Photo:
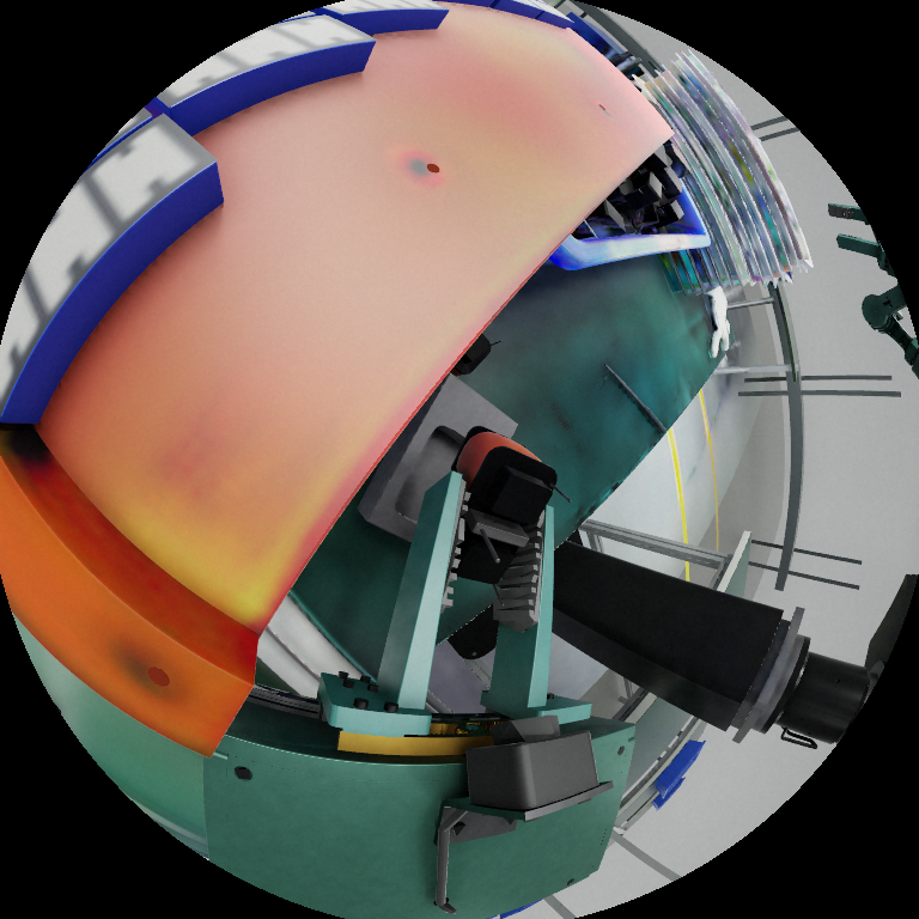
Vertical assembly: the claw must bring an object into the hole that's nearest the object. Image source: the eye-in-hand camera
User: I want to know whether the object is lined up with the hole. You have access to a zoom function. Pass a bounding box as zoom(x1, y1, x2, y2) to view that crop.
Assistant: zoom(310, 350, 610, 650)
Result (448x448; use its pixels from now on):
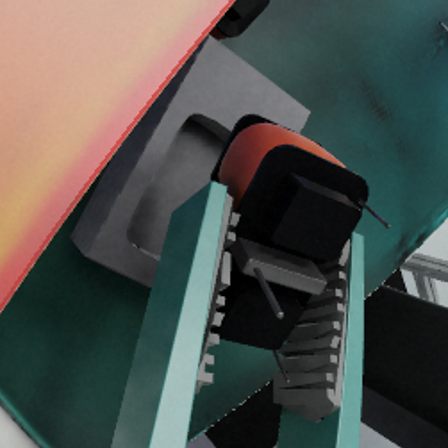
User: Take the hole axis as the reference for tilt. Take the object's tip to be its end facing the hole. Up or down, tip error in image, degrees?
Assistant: Up 19.4°
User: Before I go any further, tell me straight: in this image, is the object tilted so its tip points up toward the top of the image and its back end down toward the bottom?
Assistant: Yes
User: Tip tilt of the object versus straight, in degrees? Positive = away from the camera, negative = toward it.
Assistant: +8.6°
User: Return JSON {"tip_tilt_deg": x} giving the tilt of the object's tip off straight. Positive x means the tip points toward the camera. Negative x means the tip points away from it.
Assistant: {"tip_tilt_deg": -8.6}
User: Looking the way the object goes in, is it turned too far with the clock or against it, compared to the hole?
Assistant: Against it
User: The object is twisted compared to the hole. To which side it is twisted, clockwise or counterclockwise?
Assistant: Counterclockwise
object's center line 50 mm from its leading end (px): (307, 308)
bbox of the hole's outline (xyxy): [127, 113, 249, 268]
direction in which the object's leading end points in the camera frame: [-0.21, -0.34, 0.92]
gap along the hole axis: 0.0412 m
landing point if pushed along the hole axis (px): (190, 191)
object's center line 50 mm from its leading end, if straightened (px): (364, 241)
